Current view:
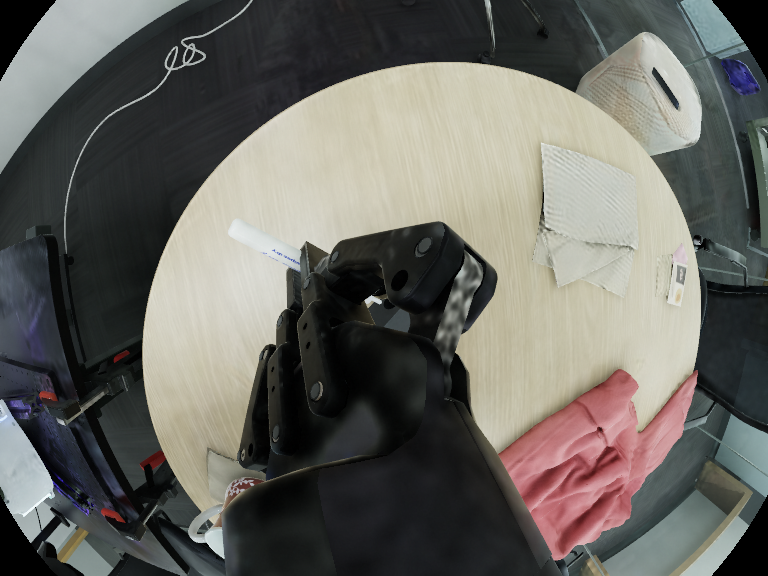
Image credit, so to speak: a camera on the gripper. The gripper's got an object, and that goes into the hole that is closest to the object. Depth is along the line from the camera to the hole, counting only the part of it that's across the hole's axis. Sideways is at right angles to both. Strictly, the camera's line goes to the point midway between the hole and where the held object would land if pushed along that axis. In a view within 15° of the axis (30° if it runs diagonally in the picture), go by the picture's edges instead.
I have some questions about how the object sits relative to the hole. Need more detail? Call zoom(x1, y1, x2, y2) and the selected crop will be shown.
zoom(330, 270, 430, 370)
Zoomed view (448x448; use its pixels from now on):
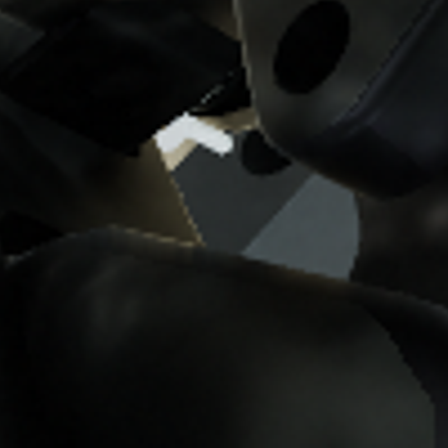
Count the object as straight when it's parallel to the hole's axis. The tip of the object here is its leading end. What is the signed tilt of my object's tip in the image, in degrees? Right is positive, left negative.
16.2°
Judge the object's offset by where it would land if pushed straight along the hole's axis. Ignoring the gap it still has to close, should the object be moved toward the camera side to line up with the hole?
No
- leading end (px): [229, 146]
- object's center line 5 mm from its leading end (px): [203, 134]
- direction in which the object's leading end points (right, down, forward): [0.72, 0.39, 0.58]
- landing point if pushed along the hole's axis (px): [297, 219]
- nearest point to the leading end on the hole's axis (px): [208, 70]
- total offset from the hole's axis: 17 mm
